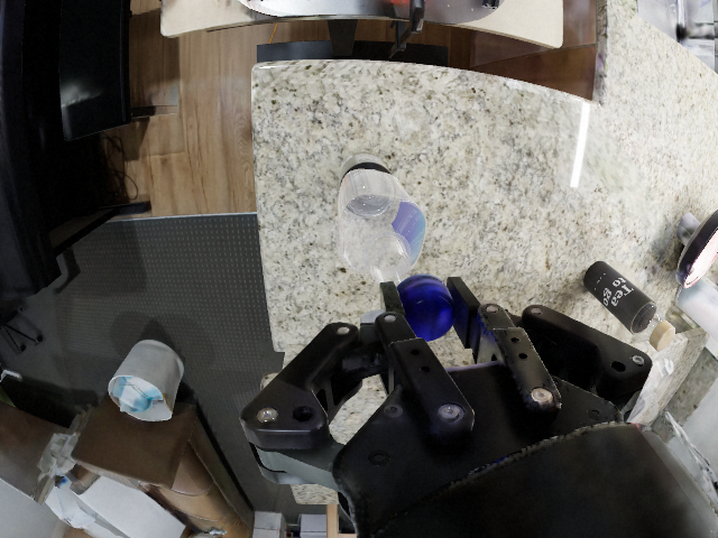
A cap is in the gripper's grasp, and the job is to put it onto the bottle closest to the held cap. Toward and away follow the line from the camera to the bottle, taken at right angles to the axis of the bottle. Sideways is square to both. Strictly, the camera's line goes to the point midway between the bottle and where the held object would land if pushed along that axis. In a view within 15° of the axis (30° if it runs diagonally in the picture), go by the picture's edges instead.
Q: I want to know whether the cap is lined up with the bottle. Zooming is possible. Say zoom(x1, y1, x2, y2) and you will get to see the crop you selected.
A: zoom(350, 230, 470, 350)
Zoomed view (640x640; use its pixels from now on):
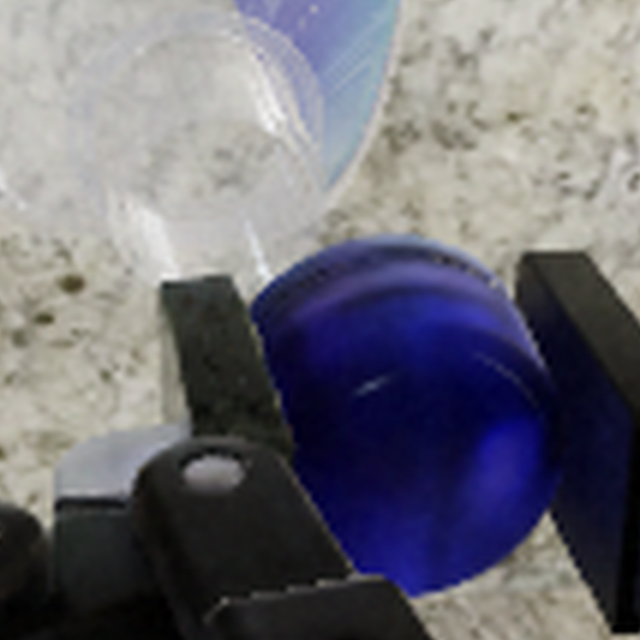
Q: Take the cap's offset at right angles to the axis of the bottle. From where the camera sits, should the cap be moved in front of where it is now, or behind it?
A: in front
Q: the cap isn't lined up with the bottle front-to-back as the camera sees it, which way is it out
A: back, away from the camera
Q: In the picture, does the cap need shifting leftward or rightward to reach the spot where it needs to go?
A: It needs shifting leftward.
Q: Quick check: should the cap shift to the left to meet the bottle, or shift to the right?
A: It should shift to the left.
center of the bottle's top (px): (218, 206)
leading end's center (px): (374, 370)
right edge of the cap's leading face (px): (520, 318)
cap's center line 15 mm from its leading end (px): (407, 457)
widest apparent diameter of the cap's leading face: 310 px
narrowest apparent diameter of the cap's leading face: 254 px
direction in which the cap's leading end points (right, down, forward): [-0.05, -0.46, 0.89]
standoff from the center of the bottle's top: 34.3 mm
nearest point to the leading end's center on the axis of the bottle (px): (267, 369)
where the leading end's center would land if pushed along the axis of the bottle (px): (311, 209)
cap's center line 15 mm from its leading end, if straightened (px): (408, 458)
